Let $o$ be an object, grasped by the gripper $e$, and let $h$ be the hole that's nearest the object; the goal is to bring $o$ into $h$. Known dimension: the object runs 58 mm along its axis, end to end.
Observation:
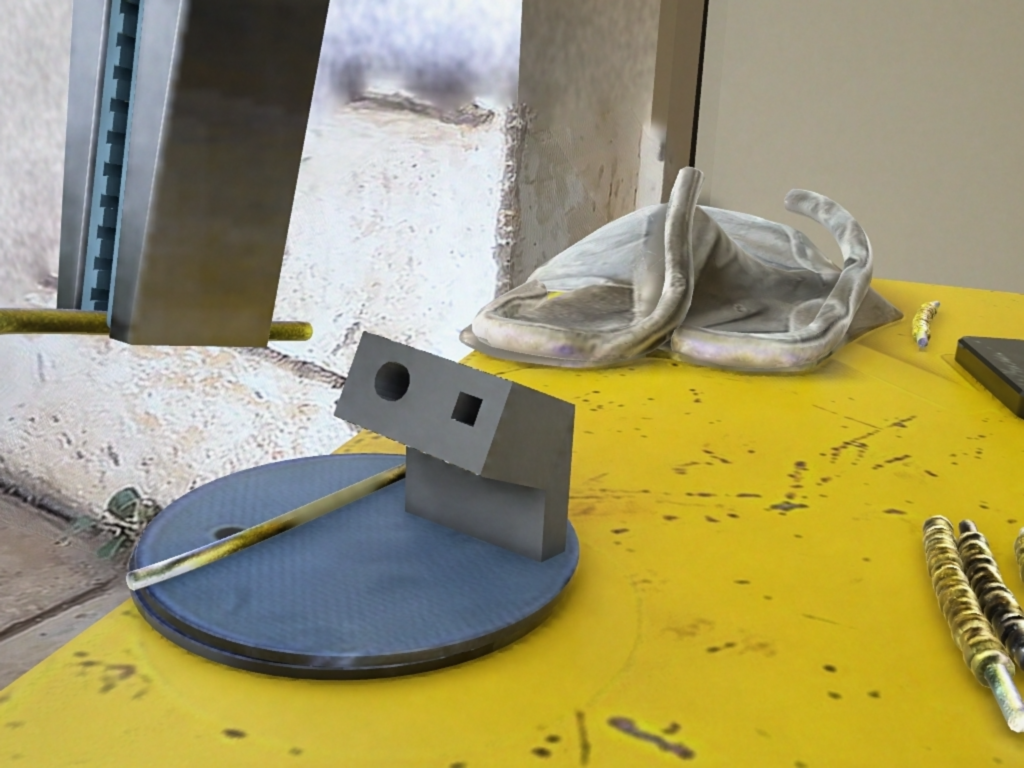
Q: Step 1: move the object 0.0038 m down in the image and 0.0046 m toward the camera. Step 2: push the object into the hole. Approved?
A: Not yet. Swing the object's rear end 12 degrees up in the image, pivoting on its leading end. Then make that move, and guide it straight in.
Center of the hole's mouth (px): [391, 381]
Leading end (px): [307, 331]
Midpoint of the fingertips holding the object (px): [166, 315]
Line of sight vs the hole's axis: 38 degrees
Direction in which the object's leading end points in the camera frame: [0.54, -0.02, 0.84]
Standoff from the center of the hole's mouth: 0.0203 m
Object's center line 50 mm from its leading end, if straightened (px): [49, 242]
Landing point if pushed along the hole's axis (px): [379, 355]
